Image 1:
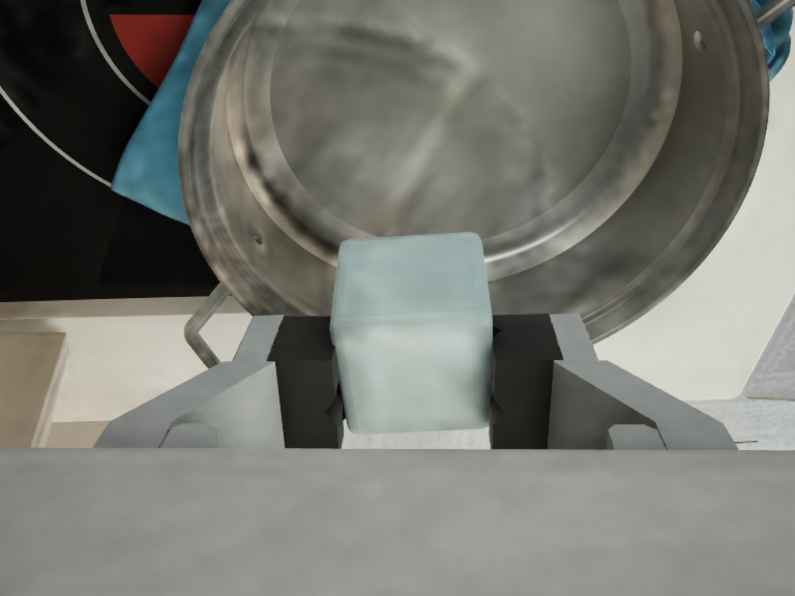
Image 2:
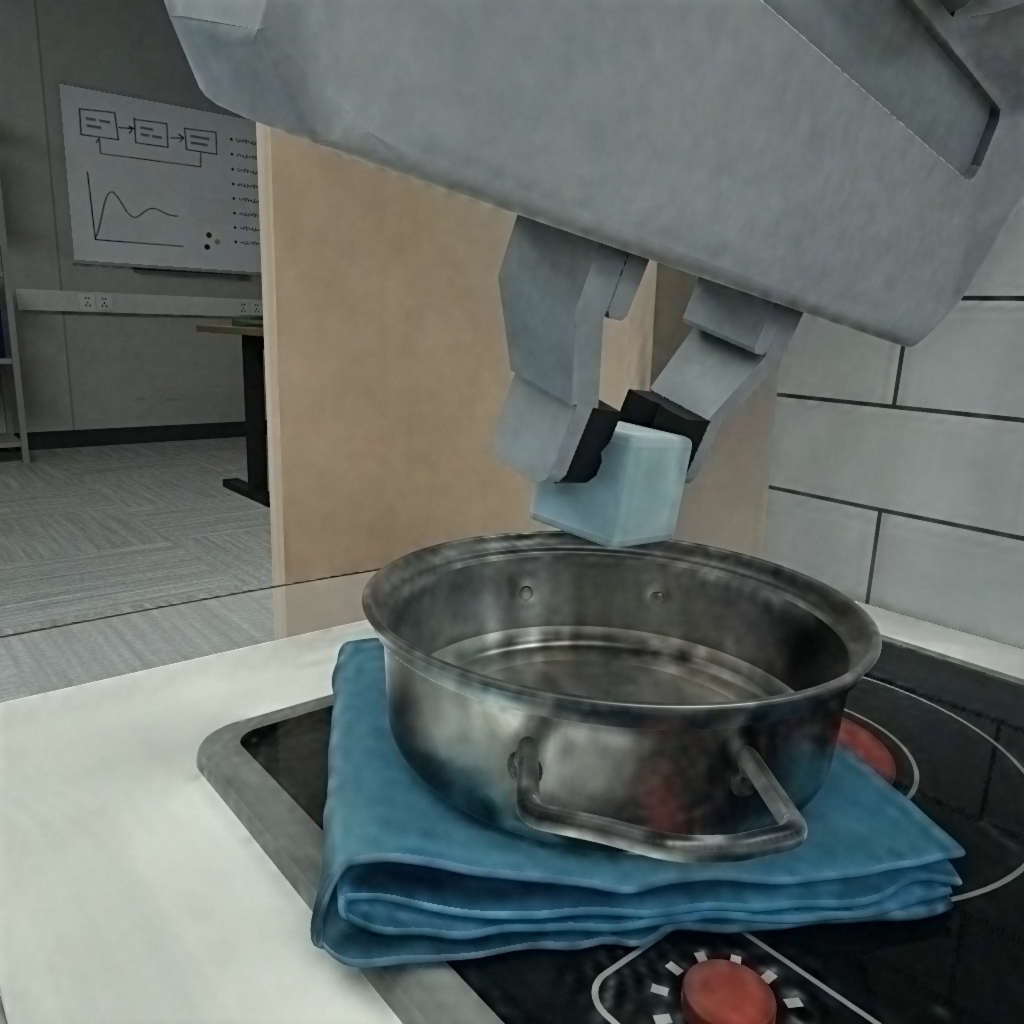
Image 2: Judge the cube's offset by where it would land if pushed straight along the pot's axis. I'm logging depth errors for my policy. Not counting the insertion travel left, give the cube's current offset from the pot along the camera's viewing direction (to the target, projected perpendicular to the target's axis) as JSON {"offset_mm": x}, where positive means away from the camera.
{"offset_mm": 18.0}
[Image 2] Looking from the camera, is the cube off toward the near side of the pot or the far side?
Far side
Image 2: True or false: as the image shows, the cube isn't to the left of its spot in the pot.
False
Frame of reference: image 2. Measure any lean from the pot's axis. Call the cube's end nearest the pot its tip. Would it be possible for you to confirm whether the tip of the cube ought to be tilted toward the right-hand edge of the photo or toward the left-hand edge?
It ought to be tilted toward the right-hand edge.
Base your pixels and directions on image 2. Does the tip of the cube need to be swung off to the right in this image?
Yes.
